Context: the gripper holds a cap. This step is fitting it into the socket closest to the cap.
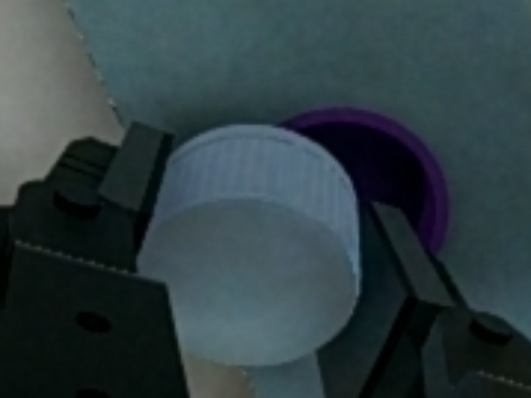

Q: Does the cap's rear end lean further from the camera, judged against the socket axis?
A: yes
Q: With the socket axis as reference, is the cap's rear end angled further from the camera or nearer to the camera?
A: further
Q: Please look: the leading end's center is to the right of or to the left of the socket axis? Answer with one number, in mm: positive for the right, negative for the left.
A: -12.8
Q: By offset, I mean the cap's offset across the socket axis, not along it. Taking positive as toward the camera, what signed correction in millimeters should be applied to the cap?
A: -5.5 mm
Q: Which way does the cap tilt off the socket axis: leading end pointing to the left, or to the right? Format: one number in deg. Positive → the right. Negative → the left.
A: 3
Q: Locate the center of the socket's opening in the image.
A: (337, 217)
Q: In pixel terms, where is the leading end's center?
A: (253, 213)
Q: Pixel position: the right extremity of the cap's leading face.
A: (357, 210)
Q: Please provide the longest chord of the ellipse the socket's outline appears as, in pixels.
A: 200 px
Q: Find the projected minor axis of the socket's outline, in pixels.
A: 183 px
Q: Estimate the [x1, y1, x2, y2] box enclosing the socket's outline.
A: [237, 122, 435, 305]
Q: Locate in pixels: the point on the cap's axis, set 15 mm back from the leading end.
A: (246, 276)
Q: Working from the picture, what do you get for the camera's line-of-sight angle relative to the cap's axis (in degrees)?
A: 35°
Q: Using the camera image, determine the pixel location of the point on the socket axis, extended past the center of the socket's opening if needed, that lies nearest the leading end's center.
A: (341, 242)
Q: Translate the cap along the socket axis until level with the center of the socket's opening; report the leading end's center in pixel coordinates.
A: (255, 189)
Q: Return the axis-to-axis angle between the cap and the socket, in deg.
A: 14°
